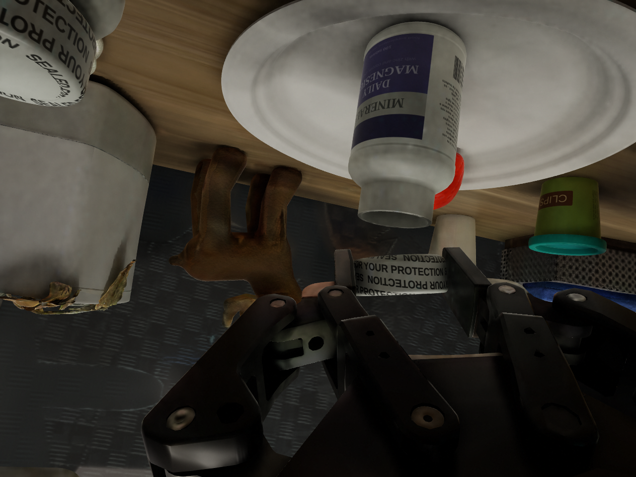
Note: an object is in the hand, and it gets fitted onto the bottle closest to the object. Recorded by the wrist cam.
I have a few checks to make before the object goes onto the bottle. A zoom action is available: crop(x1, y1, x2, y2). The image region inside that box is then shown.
crop(310, 170, 460, 320)
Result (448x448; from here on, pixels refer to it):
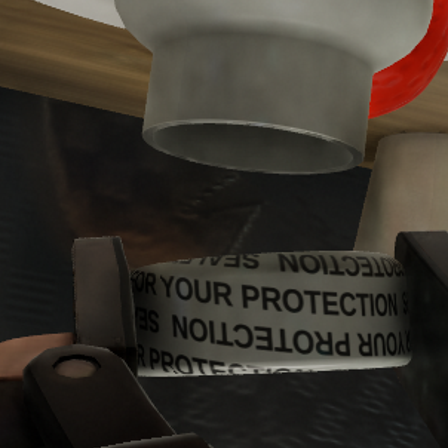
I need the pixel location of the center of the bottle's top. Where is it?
[250, 149]
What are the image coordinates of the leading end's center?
[259, 264]
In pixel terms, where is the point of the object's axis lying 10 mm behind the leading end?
[264, 333]
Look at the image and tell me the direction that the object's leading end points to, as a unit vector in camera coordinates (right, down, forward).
[-0.04, -0.99, 0.14]
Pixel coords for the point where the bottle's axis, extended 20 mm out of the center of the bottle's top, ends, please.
[233, 284]
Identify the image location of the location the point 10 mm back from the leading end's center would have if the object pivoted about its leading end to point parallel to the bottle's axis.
[250, 333]
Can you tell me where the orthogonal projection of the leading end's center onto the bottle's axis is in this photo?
[236, 260]
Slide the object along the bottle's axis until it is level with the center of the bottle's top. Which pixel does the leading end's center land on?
[272, 153]
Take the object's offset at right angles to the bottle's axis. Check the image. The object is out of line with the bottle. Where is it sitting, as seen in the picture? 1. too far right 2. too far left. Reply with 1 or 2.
1
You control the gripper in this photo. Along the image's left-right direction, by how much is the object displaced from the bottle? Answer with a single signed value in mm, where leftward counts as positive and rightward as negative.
-3.2 mm
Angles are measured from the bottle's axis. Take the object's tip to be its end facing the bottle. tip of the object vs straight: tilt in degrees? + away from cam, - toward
-2°
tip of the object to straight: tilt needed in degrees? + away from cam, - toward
+2°
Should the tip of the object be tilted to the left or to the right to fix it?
The tip should be tilted to the right.
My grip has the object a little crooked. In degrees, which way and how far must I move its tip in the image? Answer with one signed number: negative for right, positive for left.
-11°
